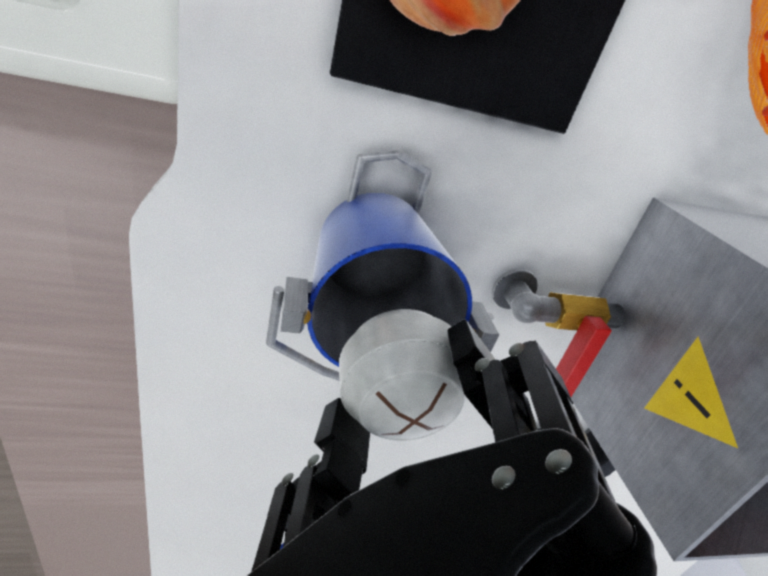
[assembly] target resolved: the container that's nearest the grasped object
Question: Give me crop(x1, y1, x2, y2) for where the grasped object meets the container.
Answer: crop(230, 230, 490, 490)
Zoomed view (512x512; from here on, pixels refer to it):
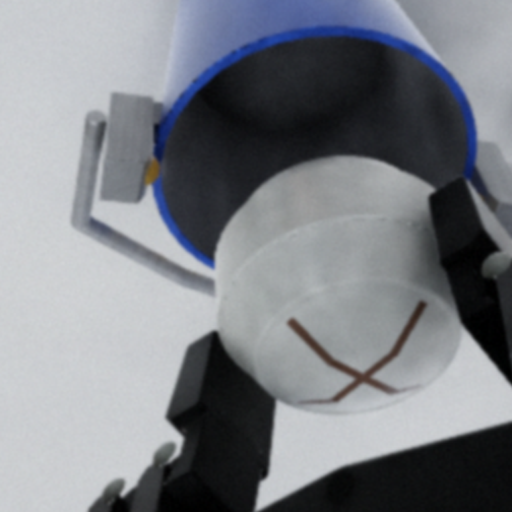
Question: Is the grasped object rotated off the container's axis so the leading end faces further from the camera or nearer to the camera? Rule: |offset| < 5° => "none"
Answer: none
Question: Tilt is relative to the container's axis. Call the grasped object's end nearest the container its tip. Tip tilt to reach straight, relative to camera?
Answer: 2° away from the camera.
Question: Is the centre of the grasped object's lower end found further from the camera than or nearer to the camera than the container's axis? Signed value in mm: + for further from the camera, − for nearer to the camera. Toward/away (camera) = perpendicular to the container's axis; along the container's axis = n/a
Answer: 3
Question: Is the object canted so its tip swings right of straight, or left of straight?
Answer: Right
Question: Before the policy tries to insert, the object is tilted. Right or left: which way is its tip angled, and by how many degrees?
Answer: Right, 2 degrees
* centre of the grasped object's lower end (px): (332, 229)
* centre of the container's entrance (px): (317, 171)
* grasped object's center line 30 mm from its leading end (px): (359, 357)
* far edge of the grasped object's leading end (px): (348, 294)
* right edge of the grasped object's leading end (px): (429, 206)
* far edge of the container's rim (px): (344, 278)
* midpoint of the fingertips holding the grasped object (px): (349, 309)
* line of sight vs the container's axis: 39°
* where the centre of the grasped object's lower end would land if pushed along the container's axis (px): (320, 182)
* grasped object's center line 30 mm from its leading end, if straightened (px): (363, 352)
